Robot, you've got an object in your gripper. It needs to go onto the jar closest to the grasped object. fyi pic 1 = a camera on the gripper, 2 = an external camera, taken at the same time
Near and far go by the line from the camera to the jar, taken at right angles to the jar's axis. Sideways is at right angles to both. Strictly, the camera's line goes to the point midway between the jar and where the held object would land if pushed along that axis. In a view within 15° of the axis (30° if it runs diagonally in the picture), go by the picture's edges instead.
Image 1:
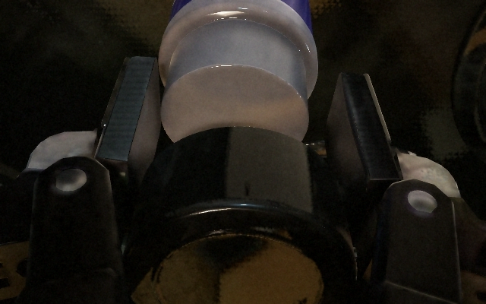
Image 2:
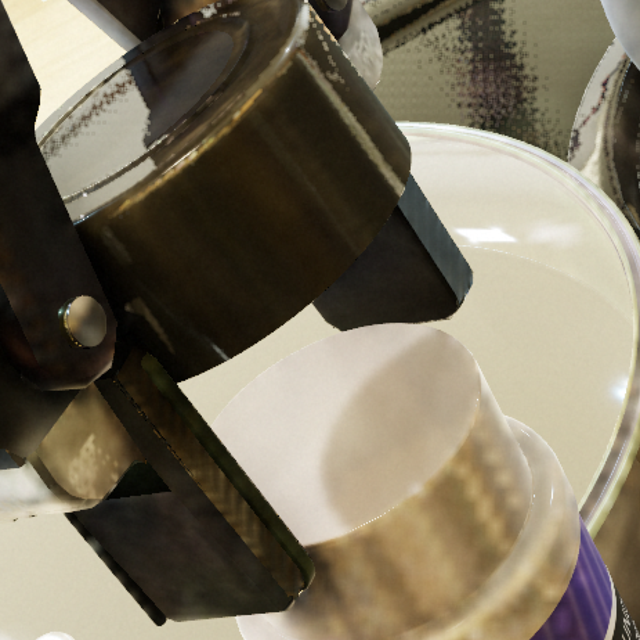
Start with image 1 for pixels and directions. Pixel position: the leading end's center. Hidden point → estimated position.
[240, 207]
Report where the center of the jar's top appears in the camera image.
[234, 123]
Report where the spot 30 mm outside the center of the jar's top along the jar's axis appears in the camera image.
[227, 226]
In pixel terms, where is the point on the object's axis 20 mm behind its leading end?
[238, 284]
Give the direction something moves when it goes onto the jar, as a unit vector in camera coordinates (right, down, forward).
[0.04, -0.77, 0.63]
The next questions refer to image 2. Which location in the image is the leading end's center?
[248, 255]
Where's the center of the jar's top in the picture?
[331, 429]
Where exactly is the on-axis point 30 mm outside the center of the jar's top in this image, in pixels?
[220, 236]
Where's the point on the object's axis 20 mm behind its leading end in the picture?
[137, 116]
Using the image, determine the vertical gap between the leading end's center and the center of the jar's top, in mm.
25.2 mm
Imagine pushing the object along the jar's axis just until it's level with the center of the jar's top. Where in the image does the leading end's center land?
[338, 413]
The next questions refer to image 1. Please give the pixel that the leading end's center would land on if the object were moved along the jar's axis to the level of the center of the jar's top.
[244, 123]
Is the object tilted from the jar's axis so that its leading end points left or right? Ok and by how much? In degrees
left, 1°
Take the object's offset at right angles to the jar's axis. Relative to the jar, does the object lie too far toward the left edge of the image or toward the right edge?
It lies too far toward the right edge.
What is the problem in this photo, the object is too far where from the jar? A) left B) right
B
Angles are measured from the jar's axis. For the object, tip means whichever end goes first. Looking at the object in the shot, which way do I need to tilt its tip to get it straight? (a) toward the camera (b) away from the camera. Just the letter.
a
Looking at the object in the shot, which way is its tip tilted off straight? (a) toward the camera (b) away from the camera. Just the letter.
b
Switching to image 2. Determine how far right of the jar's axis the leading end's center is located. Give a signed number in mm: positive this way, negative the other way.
1.6
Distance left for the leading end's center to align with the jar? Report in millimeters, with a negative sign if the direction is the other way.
1.6
